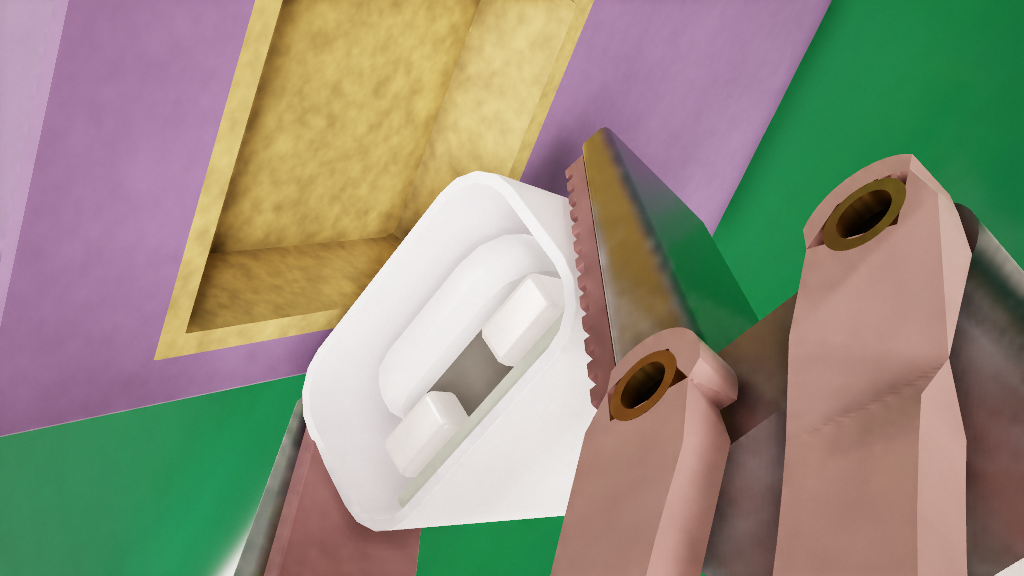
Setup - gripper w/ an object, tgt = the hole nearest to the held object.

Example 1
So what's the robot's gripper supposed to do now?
Swing the object's tail end 15° toward the top of the picture and 4° away from the viewer, pivoting on its leading end. Twist it 9° anticlockwise, as seen from its tail end. Move the object 8 mm toward the top of the picture and 24 mm toward the viewer. Then slide it straight in.
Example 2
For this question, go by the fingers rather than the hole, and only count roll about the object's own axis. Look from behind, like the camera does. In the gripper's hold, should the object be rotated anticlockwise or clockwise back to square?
It should be rotated clockwise by 6 degrees.
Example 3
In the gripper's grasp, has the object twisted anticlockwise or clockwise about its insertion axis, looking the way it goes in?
Anticlockwise
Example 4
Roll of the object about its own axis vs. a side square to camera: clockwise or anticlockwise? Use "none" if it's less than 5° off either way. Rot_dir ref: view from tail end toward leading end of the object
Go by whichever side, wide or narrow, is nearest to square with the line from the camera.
Anticlockwise
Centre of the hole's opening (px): (397, 152)
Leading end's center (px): (491, 295)
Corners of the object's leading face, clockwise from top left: (460, 166), (658, 229), (514, 389), (300, 371)
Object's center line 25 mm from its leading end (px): (583, 430)
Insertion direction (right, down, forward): [-0.70, -0.53, 0.49]
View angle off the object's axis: 58°
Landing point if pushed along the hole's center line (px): (444, 258)
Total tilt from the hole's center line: 16°
